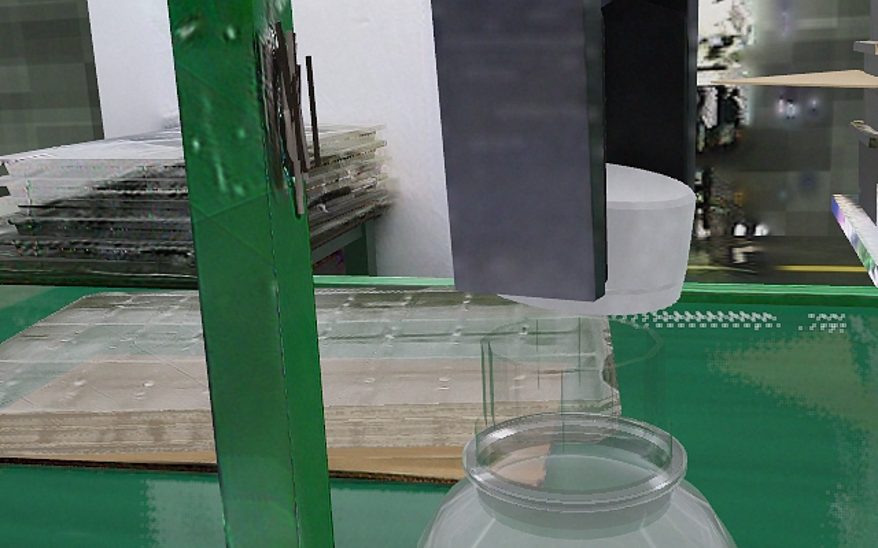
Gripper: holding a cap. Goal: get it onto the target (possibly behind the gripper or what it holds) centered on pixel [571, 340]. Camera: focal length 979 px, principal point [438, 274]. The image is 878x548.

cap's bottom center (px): [571, 279]
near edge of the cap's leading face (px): [571, 313]
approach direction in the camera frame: [0.05, 0.97, 0.23]
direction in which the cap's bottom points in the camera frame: [-0.08, 0.95, 0.29]
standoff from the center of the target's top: 11.4 mm
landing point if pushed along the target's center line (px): [572, 340]
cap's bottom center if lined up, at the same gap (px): [570, 279]
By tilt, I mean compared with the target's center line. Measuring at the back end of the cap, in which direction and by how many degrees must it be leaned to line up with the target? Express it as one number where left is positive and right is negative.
+8°
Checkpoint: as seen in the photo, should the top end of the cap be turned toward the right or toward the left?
left
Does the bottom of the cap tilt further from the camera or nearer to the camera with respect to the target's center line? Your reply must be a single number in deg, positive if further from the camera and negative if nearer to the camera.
3
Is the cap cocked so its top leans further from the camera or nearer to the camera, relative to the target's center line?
nearer
